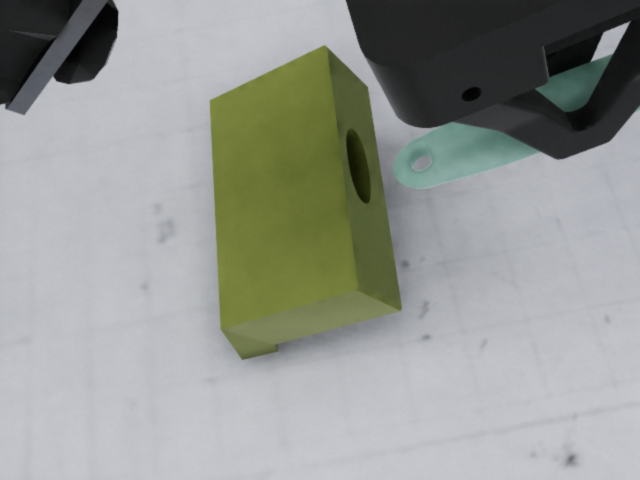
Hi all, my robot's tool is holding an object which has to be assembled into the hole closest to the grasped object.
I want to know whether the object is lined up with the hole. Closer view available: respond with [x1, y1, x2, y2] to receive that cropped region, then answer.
[300, 50, 640, 390]
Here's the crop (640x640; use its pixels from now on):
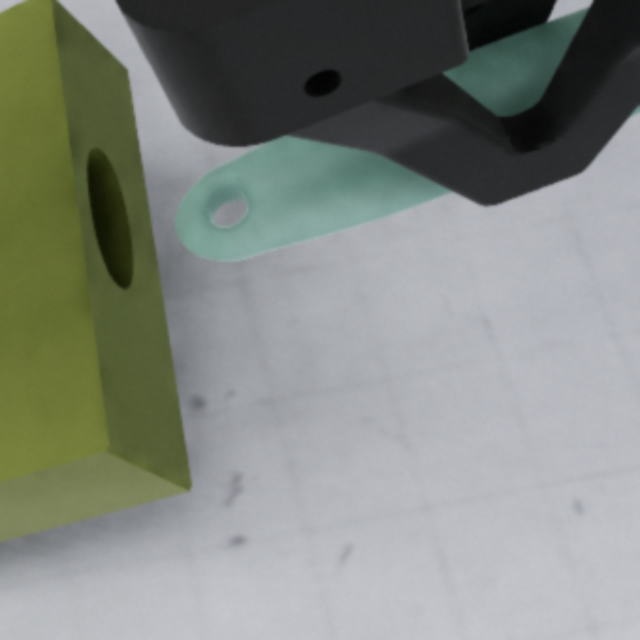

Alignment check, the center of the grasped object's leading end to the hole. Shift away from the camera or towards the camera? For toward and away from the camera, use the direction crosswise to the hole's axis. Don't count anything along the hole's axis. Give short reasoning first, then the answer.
Leading end at [177, 234], hole at [110, 217]
Gap along the axis ≈ 9.8 mm
Pushed straight in, it lands at [117, 256]
Its miss has a component of 6.9 px towards the camera
Scale that way ≈ 2.55 px/mm
Offset = 6.9 / 2.55 = 2.7 mm
Answer: Away

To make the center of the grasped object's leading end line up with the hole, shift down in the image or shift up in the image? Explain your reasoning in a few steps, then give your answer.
Leading end at [177, 234], hole at [110, 217]
Gap along the axis ≈ 9.8 mm
Pushed straight in, it lands at [117, 256]
Its miss has a component of 38.9 px down in the image
Scale that way ≈ 6.83 px/mm
Offset = 38.9 / 6.83 = 5.7 mm
Answer: Up

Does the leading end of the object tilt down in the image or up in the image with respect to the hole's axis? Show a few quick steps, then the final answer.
Leading end at [177, 234]
50 mm back along its center line: [527, 93]
If it were straight, that would be at [533, 104]
The difference has a component of 10.7 px up in the image
At about 7.75 px/mm, that's 10.7 / 7.75 = 1.4 mm
Its rear end leans asin(1.4 / 50) = 2° that way, so its leading end points down in the image
Answer: Down

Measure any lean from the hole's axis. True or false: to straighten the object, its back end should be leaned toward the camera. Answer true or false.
true

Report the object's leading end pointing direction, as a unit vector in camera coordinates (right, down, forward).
[-0.90, 0.35, 0.26]

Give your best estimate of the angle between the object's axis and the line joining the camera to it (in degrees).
82

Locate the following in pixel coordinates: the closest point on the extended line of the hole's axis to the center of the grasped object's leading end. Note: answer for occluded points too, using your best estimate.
[169, 194]

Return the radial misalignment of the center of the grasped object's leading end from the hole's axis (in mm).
6.3
